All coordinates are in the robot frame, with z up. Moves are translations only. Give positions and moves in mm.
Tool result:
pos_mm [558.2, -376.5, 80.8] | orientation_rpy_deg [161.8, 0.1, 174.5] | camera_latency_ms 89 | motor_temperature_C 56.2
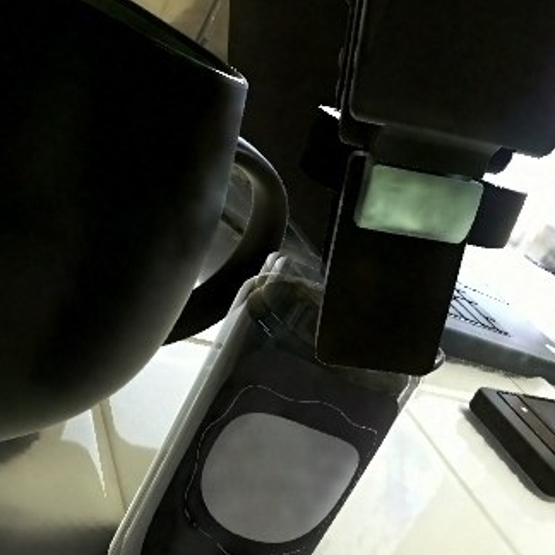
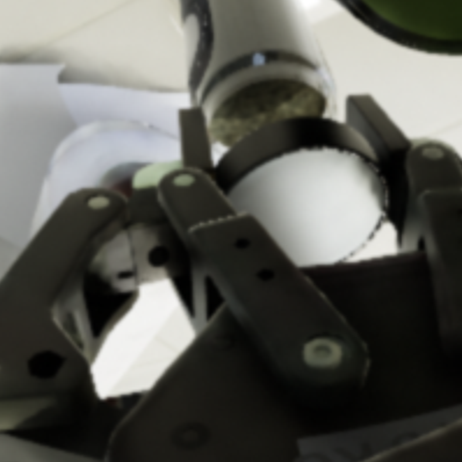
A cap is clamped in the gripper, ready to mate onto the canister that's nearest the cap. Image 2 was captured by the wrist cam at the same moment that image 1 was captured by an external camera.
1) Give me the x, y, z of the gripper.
[558.2, -376.5, 80.8]
